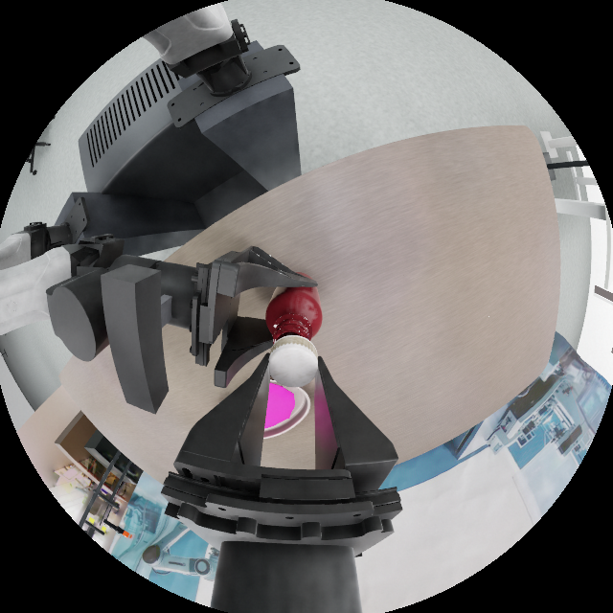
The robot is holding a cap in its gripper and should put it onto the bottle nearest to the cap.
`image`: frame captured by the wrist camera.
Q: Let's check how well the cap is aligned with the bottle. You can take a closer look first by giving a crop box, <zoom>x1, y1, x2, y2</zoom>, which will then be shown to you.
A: <zoom>260, 300, 360, 400</zoom>
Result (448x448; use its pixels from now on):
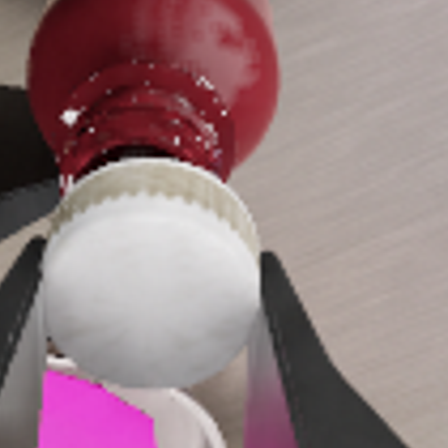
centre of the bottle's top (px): (137, 202)
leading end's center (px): (152, 250)
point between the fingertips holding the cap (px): (159, 280)
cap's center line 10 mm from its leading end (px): (149, 289)
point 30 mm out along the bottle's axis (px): (123, 312)
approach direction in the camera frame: [0.00, -0.35, 0.94]
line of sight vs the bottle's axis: 31 degrees
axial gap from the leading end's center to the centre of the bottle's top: 20 mm
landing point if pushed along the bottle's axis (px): (159, 181)
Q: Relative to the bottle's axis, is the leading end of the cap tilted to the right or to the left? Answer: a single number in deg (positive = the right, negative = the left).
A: 0
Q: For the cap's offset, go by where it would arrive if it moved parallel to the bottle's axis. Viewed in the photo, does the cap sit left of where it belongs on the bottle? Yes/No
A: No
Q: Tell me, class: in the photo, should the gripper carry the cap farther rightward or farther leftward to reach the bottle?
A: It should carry it farther leftward.
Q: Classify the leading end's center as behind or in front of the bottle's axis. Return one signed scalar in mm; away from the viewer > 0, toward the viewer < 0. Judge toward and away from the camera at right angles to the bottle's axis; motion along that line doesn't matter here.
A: -4
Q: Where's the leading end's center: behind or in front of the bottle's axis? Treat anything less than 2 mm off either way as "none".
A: in front
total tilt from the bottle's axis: 1 degree
